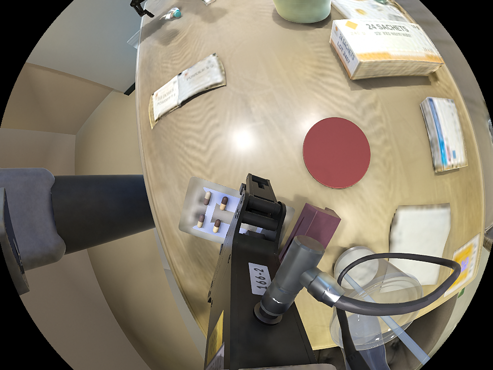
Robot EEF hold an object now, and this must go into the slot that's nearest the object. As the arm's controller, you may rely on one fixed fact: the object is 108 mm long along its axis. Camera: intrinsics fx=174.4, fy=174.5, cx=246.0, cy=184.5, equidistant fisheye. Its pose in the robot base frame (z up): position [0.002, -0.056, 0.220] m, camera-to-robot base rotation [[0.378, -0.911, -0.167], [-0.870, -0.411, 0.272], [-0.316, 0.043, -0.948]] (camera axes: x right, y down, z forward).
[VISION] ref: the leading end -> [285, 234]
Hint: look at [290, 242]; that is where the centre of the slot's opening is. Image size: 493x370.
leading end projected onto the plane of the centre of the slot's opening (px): [287, 234]
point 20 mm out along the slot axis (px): [273, 238]

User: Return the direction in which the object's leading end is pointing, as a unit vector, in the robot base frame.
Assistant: [0.06, -0.91, -0.40]
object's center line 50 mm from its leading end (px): [239, 221]
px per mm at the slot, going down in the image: 1.0

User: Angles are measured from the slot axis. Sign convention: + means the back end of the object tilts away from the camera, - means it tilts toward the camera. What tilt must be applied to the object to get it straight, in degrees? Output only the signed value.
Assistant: -7

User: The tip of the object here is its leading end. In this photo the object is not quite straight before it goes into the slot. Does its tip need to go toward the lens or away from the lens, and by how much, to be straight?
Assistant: Away from the lens, 7°

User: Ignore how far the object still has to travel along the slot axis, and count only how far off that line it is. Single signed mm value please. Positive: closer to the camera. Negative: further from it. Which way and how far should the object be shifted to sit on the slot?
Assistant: 9.6

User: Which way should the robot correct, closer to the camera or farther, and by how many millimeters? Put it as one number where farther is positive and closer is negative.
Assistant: -9.6 mm

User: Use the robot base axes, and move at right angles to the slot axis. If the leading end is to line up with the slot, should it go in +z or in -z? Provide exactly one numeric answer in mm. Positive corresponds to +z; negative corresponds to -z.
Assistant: +10.1
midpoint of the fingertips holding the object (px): [238, 220]
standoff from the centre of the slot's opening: 2.9 mm

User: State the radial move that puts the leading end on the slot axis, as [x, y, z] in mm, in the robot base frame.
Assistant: [-2.5, -5.8, 10.1]

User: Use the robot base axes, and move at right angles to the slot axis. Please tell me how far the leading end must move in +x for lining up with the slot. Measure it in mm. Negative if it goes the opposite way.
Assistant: -2.5
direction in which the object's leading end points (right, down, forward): [0.94, 0.31, 0.12]
